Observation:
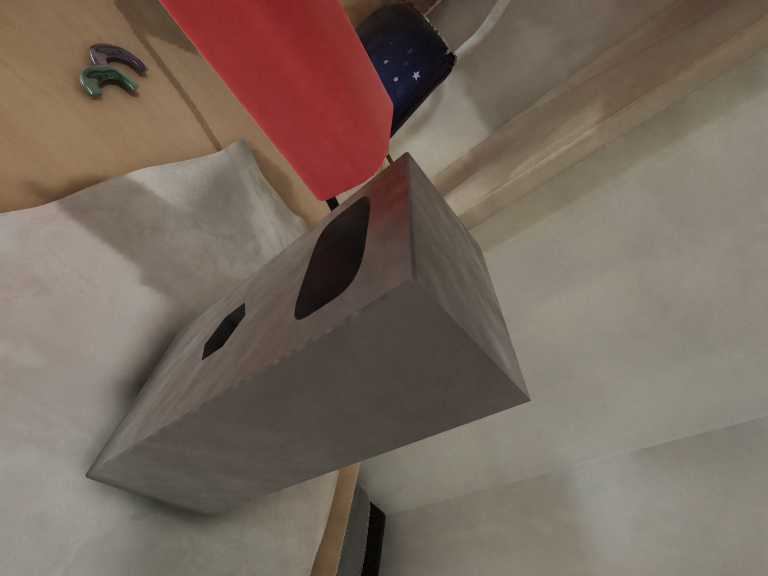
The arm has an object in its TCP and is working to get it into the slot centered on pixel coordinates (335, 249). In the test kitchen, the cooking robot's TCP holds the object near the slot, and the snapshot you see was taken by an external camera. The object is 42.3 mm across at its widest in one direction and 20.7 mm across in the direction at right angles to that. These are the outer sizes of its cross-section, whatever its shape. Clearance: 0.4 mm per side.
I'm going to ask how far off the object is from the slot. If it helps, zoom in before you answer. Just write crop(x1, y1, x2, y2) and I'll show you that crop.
crop(100, 30, 550, 480)
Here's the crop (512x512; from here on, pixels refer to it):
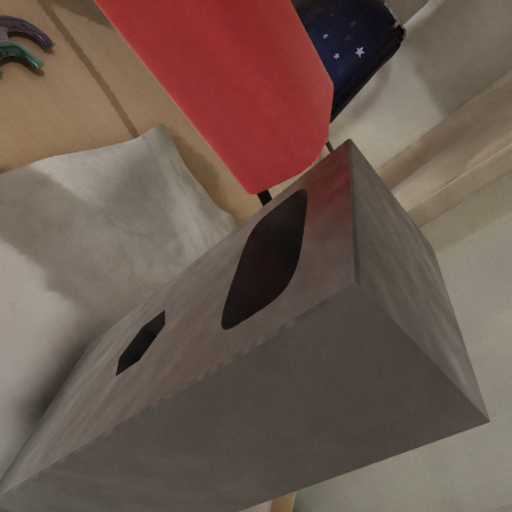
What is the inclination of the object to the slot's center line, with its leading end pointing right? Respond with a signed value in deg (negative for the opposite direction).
-6
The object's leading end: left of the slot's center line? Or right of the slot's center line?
right
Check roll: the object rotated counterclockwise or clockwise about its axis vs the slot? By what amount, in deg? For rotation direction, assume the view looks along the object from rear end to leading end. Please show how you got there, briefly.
Across its leading end, its midline runs from [256, 151] to [332, 110]
Matched to the slot, that would run from [256, 153] to [332, 108]
So it's rolled about 7° clockwise
So: clockwise, 7°
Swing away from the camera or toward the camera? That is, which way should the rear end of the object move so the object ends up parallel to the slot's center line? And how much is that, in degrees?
away, 10°
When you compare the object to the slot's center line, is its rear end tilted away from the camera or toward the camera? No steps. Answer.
toward
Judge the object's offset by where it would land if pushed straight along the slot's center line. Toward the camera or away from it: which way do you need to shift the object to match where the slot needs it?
Toward
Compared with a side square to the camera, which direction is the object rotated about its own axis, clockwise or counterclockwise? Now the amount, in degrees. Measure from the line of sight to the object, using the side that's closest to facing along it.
clockwise, 21°
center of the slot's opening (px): [268, 249]
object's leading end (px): [292, 131]
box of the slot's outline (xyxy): [221, 188, 307, 328]
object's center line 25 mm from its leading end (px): [221, 19]
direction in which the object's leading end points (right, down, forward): [0.49, 0.60, 0.63]
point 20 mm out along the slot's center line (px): [196, 182]
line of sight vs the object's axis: 71°
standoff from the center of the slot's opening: 11.7 mm
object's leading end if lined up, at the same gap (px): [228, 211]
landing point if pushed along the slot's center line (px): [324, 170]
